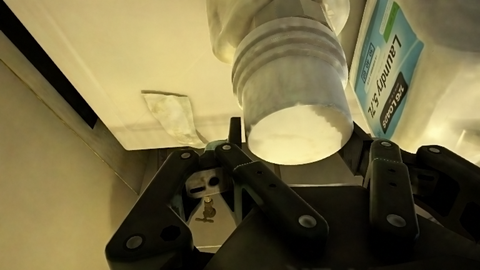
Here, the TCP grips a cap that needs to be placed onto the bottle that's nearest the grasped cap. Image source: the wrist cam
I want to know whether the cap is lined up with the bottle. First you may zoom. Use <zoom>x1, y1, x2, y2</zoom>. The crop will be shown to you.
<zoom>190, 0, 380, 190</zoom>
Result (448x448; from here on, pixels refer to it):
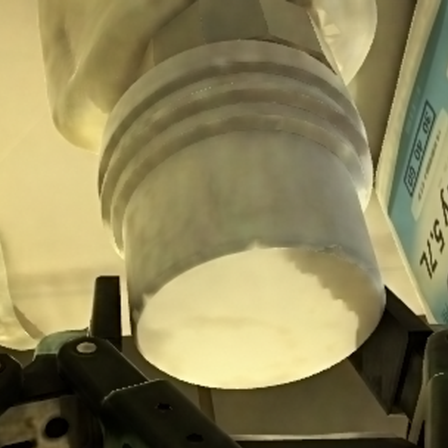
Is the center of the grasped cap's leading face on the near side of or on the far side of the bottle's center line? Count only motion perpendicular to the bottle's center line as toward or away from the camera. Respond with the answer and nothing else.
near side
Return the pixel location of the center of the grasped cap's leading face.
(225, 157)
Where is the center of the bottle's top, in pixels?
(240, 137)
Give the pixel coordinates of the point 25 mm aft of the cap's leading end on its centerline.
(235, 215)
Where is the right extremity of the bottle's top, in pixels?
(349, 108)
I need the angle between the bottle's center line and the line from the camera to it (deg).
38
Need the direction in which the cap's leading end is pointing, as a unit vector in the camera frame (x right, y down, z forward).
[-0.01, -0.80, 0.60]
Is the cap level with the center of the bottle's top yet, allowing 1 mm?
no
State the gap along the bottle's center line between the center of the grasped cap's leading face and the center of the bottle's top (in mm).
11
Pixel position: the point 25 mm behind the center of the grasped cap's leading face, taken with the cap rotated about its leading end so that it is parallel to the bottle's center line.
(236, 216)
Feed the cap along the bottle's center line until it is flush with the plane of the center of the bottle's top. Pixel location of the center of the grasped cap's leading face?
(220, 133)
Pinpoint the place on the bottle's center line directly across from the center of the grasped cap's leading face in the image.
(245, 161)
